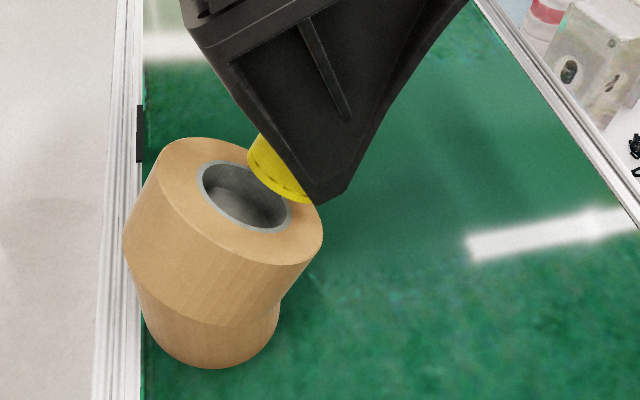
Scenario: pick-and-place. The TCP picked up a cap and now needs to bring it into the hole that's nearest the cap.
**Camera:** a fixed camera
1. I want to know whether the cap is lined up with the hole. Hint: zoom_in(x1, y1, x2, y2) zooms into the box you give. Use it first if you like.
zoom_in(160, 20, 410, 270)
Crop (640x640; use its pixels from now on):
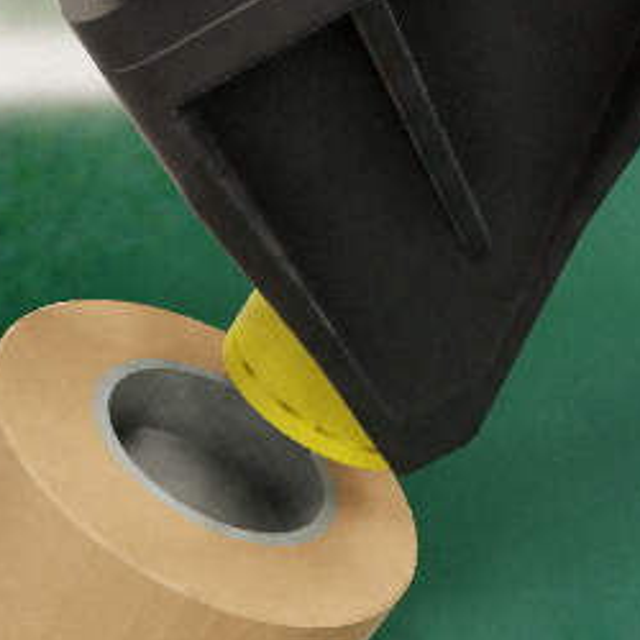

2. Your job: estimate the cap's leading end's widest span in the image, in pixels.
221

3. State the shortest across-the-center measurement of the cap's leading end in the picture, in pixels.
98

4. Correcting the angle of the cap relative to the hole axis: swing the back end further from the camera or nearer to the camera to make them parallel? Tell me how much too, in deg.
1.0 degrees nearer

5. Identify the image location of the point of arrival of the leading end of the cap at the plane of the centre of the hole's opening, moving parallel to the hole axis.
(283, 451)

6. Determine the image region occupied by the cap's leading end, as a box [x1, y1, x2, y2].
[221, 325, 413, 471]

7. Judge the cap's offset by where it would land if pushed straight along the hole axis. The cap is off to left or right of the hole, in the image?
Right

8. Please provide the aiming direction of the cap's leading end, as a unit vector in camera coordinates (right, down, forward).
[-0.52, 0.73, 0.44]

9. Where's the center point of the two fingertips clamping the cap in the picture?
(404, 378)

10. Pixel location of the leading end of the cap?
(320, 395)

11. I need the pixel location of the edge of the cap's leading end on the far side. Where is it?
(343, 356)

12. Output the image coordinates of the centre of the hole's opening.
(219, 447)

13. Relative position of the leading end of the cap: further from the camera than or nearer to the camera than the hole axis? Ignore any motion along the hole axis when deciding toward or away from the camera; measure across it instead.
further

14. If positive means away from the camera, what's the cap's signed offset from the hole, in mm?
+9 mm

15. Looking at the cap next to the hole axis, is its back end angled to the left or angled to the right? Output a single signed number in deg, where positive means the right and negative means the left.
0.0

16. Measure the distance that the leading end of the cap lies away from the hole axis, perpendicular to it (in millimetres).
12
